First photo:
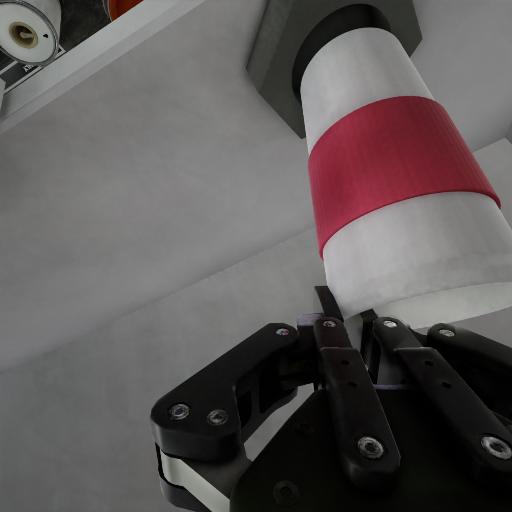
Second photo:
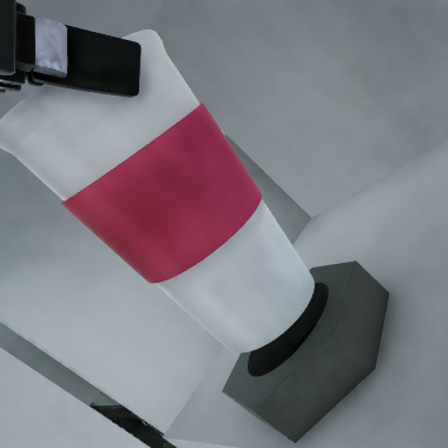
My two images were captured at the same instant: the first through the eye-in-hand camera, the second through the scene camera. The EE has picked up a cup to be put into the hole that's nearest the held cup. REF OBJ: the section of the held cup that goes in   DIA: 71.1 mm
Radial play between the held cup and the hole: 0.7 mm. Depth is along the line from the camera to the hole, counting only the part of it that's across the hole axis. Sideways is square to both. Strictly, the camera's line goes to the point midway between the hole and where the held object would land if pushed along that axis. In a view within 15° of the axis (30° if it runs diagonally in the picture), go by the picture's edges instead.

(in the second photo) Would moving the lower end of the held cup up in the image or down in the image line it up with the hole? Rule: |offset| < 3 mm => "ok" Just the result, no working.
ok

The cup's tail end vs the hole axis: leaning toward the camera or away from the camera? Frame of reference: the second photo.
toward

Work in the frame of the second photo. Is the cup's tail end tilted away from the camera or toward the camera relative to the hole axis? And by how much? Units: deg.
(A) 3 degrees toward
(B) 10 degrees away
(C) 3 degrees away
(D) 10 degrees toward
D

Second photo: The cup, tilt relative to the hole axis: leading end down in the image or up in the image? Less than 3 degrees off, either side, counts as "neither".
down

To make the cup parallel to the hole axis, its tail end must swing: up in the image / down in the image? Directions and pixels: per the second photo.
down

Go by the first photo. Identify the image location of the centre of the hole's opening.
(341, 65)

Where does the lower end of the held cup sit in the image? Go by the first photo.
(350, 79)

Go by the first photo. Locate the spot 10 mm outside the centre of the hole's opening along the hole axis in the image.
(347, 73)

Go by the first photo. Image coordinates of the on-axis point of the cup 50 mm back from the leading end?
(368, 136)

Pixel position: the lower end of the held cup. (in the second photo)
(269, 310)

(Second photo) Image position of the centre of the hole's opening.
(287, 326)

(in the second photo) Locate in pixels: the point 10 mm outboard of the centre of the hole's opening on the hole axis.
(275, 317)

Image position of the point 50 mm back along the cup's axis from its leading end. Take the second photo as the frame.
(219, 251)

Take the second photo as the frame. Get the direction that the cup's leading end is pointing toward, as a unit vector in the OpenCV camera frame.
[0.52, 0.75, 0.40]

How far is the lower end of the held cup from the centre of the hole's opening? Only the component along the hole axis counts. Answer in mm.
16 mm

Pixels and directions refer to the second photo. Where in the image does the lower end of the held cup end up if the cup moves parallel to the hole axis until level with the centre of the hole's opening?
(288, 325)

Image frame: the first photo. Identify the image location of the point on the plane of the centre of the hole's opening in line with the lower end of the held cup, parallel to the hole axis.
(340, 67)

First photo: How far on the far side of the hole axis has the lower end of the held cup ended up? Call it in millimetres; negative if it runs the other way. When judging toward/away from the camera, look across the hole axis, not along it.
0
